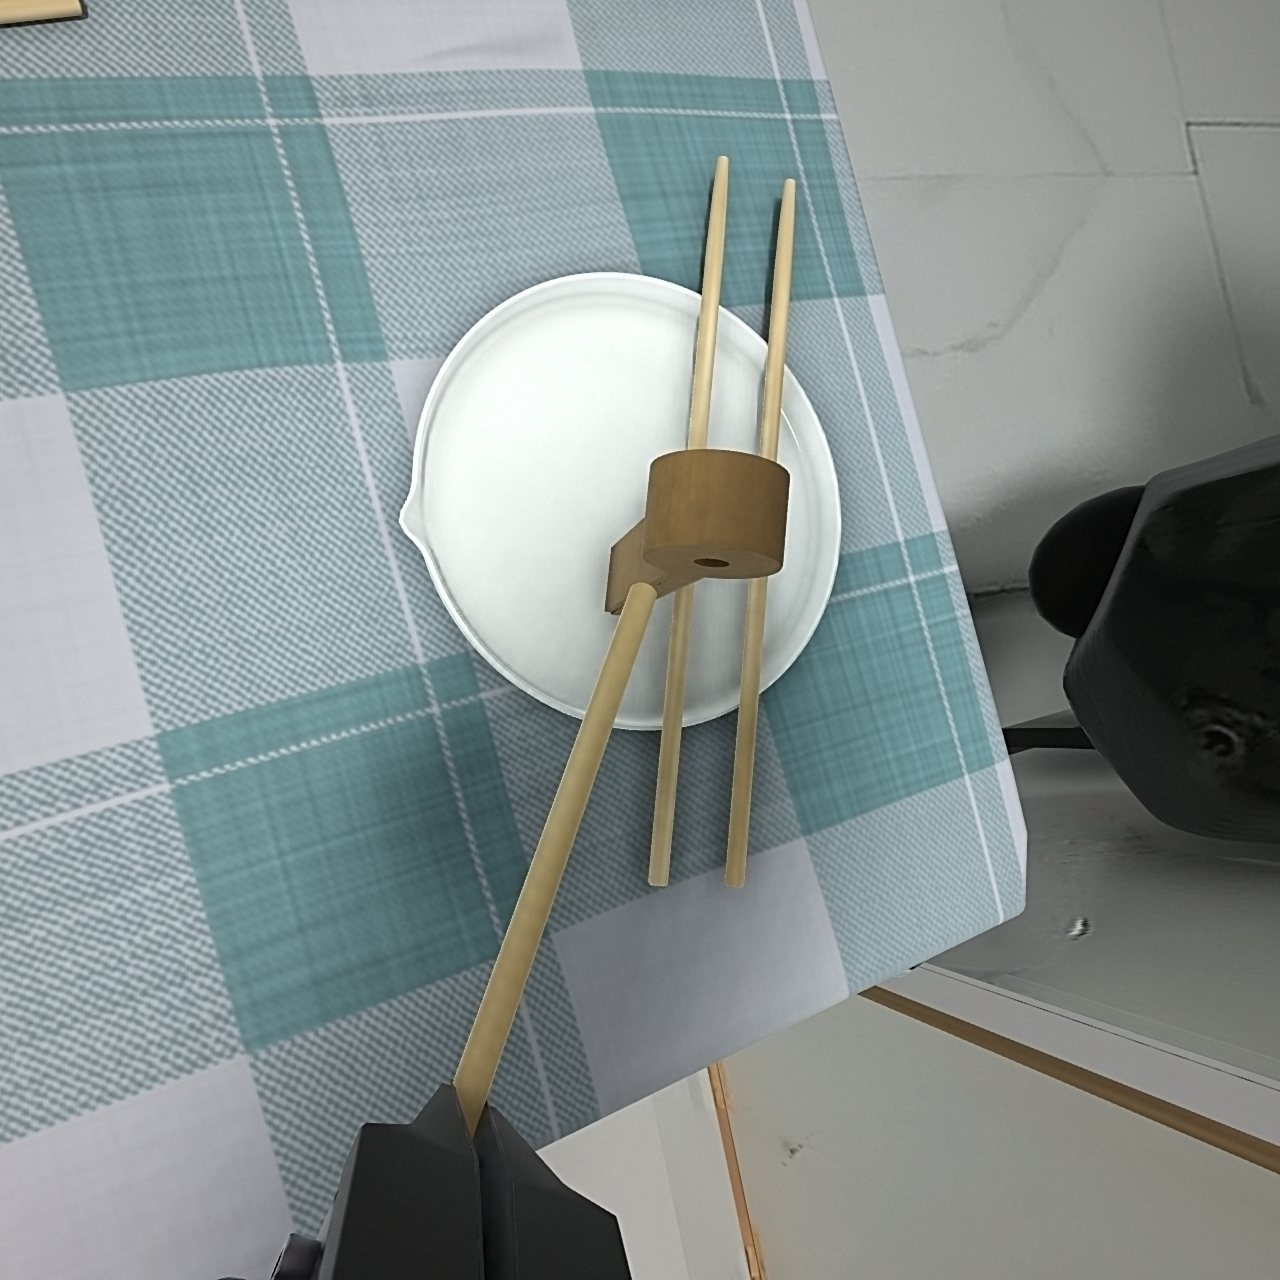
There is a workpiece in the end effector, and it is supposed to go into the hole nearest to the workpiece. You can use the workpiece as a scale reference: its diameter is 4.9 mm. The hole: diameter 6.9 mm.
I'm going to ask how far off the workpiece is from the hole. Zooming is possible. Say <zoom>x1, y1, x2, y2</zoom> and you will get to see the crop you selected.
<zoom>430, 460, 740, 770</zoom>
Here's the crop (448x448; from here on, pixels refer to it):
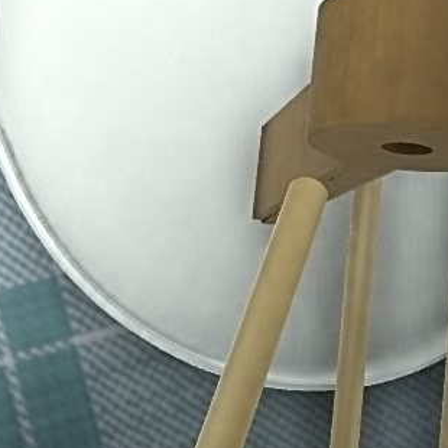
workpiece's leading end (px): (310, 187)
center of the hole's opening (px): (406, 148)
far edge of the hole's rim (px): (405, 154)
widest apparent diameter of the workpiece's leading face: 39 px
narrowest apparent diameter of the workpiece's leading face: 22 px
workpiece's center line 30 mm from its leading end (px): (238, 392)
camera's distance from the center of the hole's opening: 19.1 cm
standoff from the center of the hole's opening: 9 mm
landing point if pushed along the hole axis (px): (317, 117)
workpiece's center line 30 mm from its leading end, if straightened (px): (285, 427)
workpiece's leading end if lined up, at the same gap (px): (400, 214)
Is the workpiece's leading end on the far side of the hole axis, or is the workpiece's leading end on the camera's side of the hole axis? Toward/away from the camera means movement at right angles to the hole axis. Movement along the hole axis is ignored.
camera's side
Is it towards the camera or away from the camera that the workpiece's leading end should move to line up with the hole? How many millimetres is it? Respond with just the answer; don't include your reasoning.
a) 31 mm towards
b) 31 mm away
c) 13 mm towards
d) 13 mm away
d
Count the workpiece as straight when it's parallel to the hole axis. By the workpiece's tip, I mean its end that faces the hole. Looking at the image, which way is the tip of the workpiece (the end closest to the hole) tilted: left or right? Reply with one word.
right
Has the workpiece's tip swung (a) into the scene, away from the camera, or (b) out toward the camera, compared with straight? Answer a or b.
a
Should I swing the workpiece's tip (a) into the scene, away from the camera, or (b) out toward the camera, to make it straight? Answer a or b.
b
